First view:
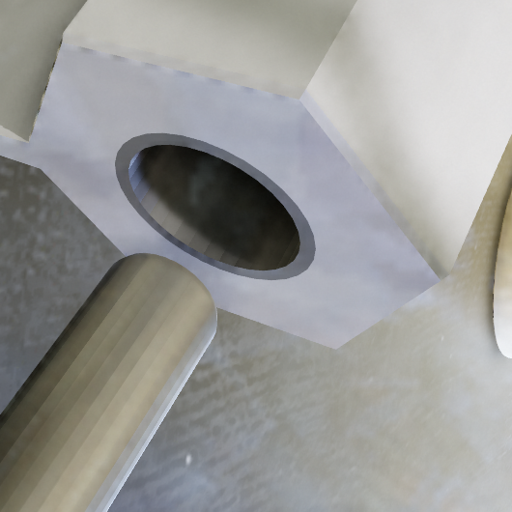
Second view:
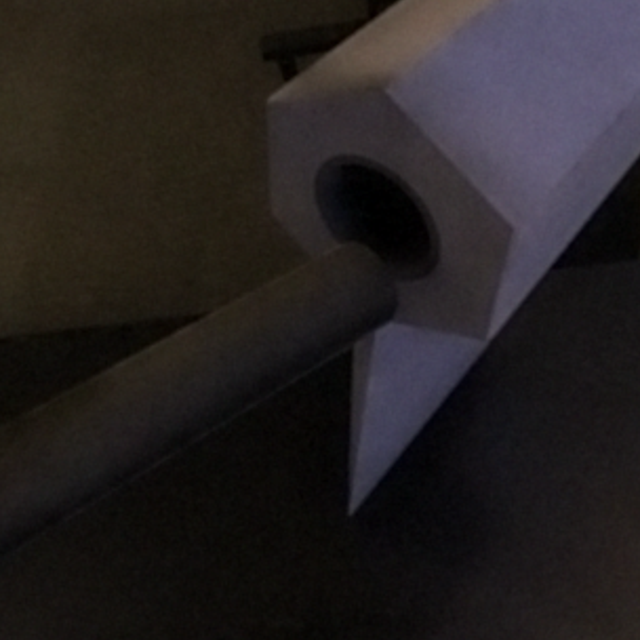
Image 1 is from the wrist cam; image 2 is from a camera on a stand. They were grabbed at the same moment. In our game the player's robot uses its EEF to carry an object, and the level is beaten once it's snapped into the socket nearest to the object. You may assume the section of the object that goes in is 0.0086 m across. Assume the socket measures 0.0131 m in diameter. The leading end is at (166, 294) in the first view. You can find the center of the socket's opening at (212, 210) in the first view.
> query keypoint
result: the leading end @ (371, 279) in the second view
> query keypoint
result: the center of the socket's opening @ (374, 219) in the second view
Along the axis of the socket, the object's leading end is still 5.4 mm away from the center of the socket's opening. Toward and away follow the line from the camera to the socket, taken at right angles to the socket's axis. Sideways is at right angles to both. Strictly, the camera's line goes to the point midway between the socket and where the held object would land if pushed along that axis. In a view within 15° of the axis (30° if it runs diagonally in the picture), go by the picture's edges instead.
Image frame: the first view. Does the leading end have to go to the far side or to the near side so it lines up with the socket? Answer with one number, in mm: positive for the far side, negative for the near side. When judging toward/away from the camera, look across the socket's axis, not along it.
-3.9

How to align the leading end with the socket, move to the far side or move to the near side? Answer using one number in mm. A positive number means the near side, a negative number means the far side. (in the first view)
3.9

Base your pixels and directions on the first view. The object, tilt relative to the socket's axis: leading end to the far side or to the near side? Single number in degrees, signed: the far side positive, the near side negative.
13
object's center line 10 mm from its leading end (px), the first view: (96, 398)
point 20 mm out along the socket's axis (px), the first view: (63, 460)
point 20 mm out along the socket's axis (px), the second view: (239, 347)
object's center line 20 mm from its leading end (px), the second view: (193, 381)
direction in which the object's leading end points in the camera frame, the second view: [0.82, -0.38, 0.44]
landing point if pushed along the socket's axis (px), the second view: (403, 246)
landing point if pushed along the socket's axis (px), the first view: (201, 235)

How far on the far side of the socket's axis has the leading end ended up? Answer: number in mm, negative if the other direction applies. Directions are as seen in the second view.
-0.2
